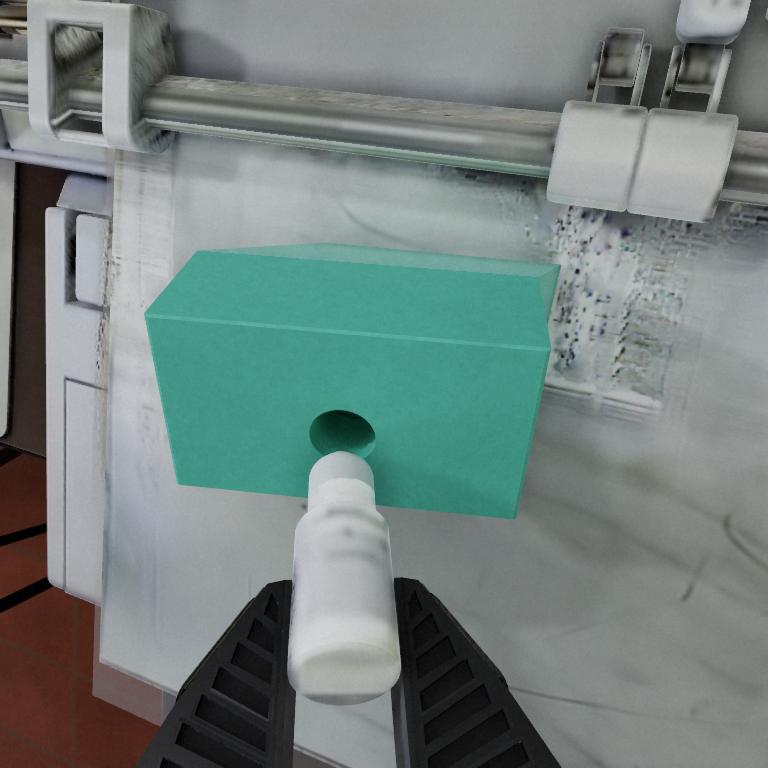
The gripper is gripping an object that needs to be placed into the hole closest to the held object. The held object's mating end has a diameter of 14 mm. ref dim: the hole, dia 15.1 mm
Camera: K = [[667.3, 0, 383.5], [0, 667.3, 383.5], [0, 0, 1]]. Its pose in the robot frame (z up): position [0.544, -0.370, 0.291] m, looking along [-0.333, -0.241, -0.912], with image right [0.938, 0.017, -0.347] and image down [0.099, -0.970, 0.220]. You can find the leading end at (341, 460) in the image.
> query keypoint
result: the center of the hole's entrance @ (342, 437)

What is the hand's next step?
Swing the object's back end 10 deg left, pivoting on its leading end. Shift the object 1 mm left and 4 mm to the near side. Then guide it straight in.
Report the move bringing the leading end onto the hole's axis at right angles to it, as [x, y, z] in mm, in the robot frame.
[0.5, 4.2, 1.5]
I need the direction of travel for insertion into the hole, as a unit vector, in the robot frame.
[-0.23, 0.35, -0.91]
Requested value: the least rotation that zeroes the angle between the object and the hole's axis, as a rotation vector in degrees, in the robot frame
[-2, -9, -3]
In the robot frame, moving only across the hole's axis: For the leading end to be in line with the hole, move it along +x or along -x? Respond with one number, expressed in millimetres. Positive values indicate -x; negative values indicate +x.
0
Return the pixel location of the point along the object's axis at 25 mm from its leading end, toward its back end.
(342, 547)
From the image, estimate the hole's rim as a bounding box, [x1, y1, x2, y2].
[309, 410, 375, 462]
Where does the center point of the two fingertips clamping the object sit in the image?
(343, 615)
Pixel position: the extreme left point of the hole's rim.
(309, 428)
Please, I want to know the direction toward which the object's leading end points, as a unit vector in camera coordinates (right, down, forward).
[-0.06, -0.58, 0.81]
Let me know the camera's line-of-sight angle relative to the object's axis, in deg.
42
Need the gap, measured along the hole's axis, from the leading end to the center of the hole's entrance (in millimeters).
3
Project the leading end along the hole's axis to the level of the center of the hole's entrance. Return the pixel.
(343, 452)
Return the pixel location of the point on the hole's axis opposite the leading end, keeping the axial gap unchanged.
(340, 445)
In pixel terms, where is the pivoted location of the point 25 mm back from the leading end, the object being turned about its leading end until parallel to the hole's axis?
(320, 545)
